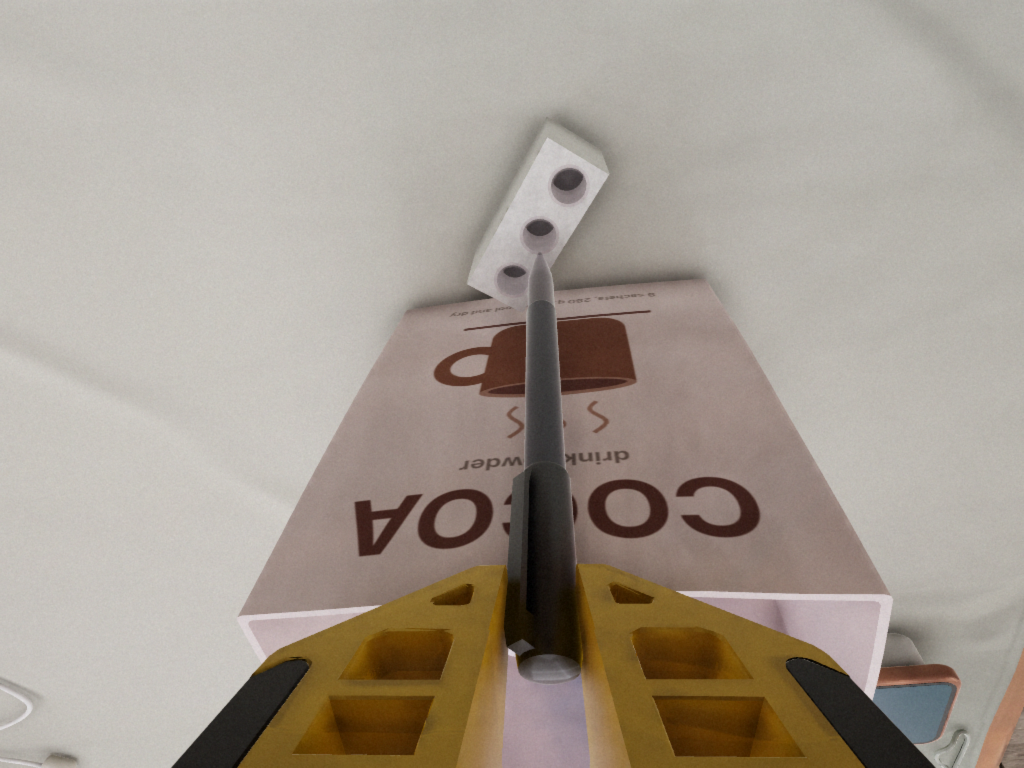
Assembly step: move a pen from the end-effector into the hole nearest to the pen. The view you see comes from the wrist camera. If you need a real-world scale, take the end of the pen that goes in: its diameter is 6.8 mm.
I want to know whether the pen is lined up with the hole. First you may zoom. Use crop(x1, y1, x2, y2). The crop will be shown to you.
crop(490, 170, 610, 290)
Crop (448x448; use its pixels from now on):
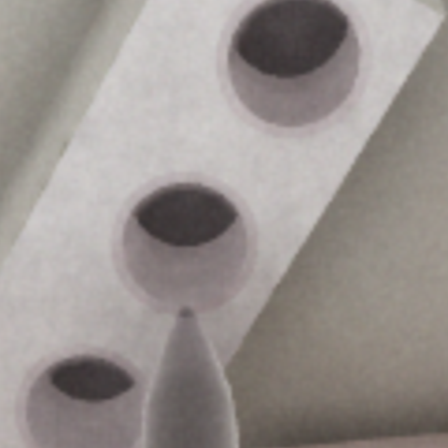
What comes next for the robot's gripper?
Swing the pen's rear end 4 degrees nearer to the camera, pivoting on its leading end. Shift the pen 5.7 mm nearer to the camera. Then push it straight in.
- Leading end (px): (186, 308)
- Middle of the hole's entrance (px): (184, 245)
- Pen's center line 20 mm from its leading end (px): (187, 405)
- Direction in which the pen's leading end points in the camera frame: [0.03, -0.61, 0.79]
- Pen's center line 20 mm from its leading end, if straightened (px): (184, 391)
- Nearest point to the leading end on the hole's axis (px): (184, 250)
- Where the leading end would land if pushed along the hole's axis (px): (186, 303)
